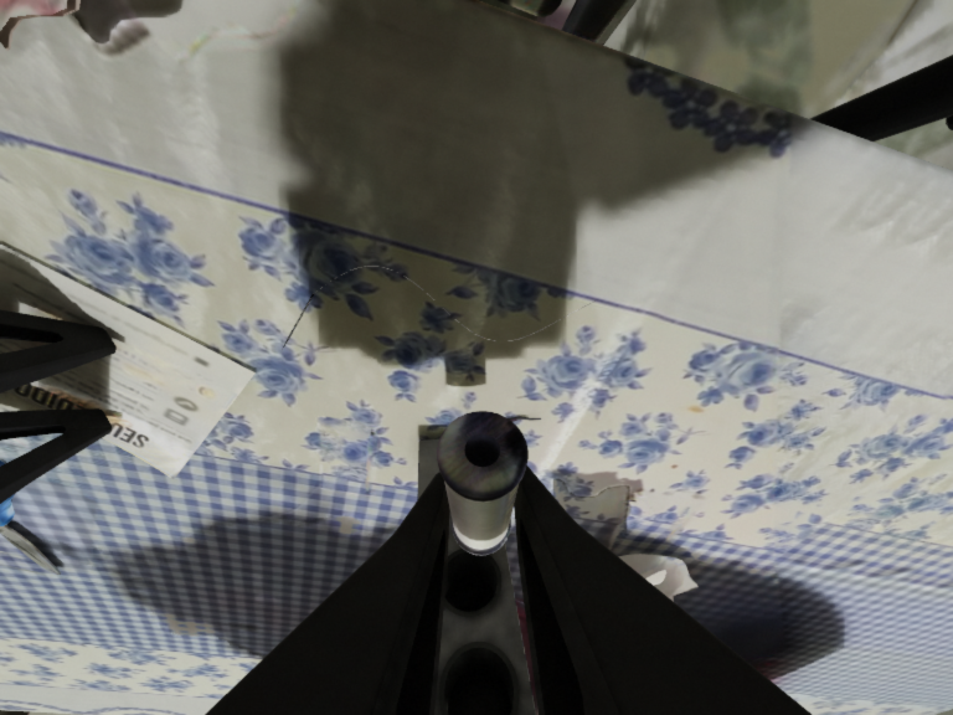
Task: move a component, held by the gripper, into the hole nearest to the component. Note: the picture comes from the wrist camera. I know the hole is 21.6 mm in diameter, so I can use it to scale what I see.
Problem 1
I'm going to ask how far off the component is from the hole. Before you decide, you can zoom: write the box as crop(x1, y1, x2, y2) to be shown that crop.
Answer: crop(260, 295, 680, 715)
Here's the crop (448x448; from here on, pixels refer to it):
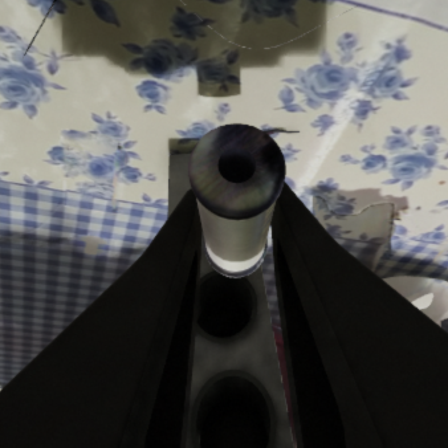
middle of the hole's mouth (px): (222, 303)
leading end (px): (235, 242)
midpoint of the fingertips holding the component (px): (235, 201)
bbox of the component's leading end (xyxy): [203, 211, 266, 278]
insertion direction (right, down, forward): [0.01, 0.83, 0.56]
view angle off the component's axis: 15 deg
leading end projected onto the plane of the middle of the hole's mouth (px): (235, 290)

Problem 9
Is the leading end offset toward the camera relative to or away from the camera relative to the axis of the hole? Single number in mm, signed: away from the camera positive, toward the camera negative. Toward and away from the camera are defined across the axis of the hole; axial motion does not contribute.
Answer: 4

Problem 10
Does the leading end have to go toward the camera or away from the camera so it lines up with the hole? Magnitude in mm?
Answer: toward, 4 mm

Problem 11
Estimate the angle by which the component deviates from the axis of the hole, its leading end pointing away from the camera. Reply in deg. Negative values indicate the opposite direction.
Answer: 17
